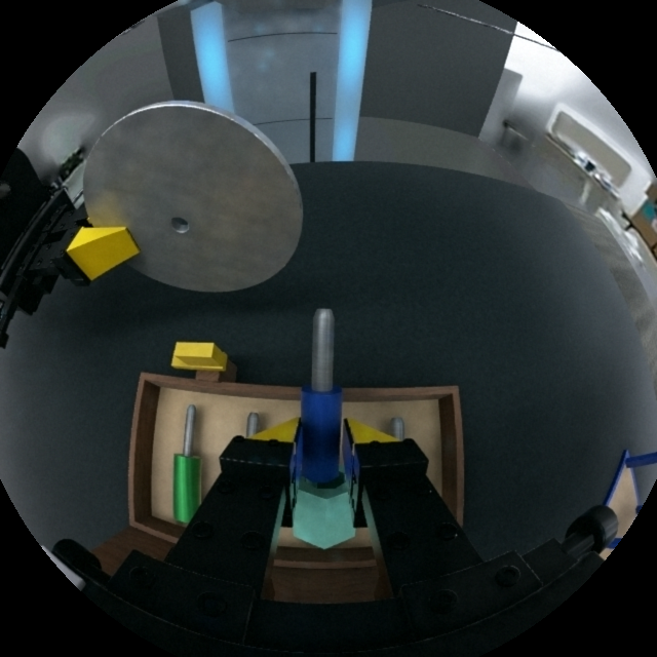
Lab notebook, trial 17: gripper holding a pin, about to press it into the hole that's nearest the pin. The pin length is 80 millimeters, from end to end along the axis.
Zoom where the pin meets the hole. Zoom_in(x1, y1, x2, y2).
zoom_in(180, 320, 380, 520)
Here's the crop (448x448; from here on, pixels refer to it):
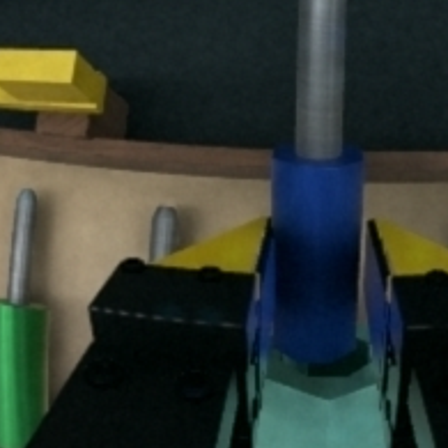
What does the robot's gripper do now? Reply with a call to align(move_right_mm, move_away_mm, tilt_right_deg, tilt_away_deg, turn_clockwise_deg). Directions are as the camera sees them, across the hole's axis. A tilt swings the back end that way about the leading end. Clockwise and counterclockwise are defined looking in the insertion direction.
align(2.8, -0.6, 0, 3, 0)
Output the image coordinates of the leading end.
(313, 340)
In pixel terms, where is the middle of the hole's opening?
(326, 352)
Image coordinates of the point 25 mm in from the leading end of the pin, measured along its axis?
(316, 243)
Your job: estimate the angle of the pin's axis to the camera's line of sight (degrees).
55
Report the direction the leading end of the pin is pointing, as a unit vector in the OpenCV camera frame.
[-0.03, 1.00, 0.04]
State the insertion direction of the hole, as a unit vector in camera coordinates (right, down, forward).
[-0.03, 1.00, -0.02]
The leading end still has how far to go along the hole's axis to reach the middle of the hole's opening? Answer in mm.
3.0 mm
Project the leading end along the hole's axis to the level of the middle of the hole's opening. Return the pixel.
(313, 350)
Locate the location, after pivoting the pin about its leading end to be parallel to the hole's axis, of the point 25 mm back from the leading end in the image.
(316, 241)
